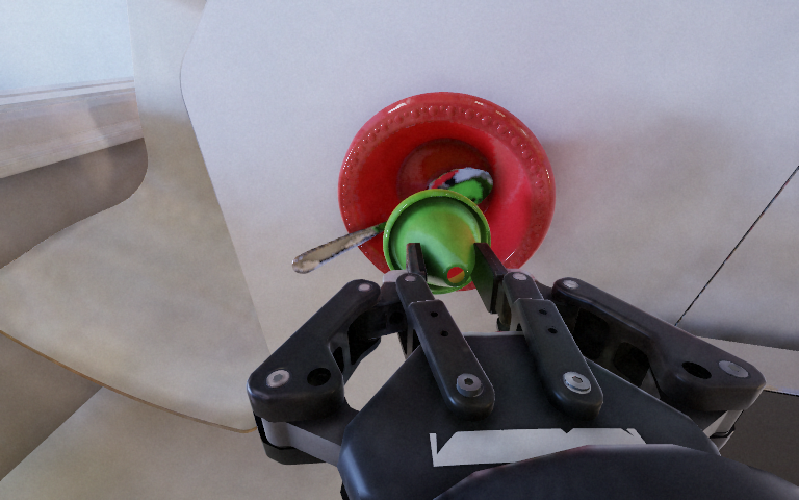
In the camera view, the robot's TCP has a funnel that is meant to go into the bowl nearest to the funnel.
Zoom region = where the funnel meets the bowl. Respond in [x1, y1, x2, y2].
[220, 20, 570, 370]
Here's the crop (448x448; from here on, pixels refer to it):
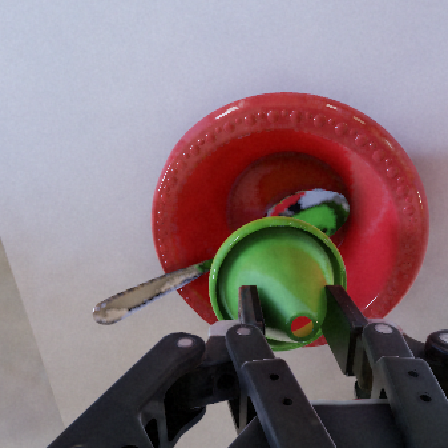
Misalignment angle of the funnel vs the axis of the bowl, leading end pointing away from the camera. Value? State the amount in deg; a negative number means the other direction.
22
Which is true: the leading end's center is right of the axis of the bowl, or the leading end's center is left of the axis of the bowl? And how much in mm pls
2.8 mm right
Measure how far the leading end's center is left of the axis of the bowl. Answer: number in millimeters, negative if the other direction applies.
-2.8
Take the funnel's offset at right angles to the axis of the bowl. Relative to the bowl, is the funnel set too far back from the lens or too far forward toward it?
Too far back from the lens, 10.4 mm.
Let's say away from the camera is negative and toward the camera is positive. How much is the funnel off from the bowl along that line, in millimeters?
-10.4 mm
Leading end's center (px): (276, 283)
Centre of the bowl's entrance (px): (278, 249)
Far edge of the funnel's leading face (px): (266, 345)
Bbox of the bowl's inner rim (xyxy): [162, 116, 410, 343]
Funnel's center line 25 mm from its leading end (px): (283, 296)
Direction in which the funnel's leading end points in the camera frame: [-0.03, -0.26, 0.97]
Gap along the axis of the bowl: 17.6 mm
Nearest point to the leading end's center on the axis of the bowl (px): (274, 265)
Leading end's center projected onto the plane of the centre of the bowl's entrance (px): (279, 267)
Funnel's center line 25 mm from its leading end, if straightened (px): (269, 311)
